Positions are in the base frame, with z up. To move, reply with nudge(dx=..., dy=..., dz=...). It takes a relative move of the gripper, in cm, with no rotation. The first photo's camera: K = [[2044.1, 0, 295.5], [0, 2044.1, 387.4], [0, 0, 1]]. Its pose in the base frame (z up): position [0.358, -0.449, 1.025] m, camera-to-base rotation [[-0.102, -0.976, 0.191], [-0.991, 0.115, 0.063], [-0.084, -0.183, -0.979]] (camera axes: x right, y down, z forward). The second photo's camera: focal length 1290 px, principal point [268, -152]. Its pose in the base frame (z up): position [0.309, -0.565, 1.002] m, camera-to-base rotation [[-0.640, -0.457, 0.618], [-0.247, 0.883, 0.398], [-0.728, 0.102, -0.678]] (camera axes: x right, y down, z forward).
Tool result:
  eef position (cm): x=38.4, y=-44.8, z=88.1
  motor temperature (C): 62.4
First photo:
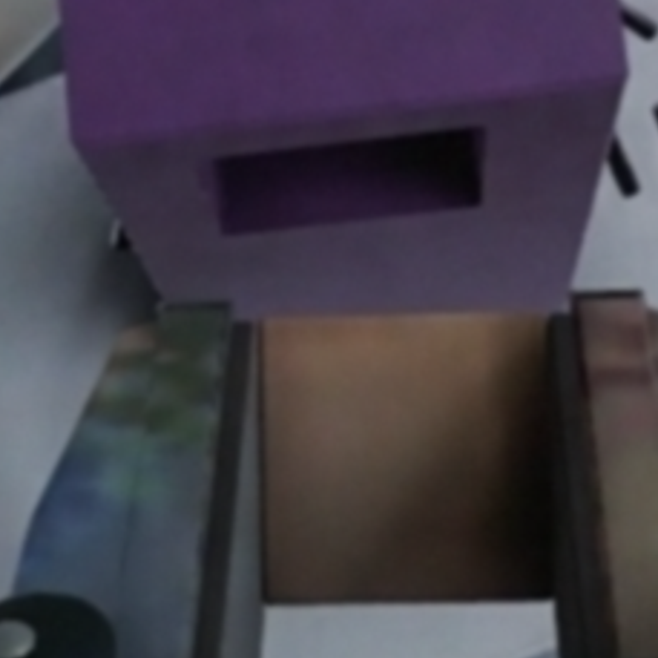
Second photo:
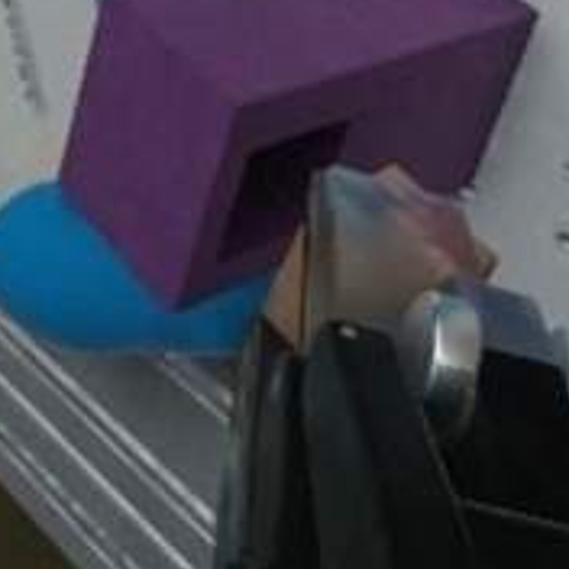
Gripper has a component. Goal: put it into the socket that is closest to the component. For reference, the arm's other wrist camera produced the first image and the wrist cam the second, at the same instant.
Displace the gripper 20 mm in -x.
nudge(dx=-2.0, dy=0.0, dz=0.0)
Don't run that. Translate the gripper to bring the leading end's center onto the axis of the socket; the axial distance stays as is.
nudge(dx=0.0, dy=0.3, dz=-0.4)
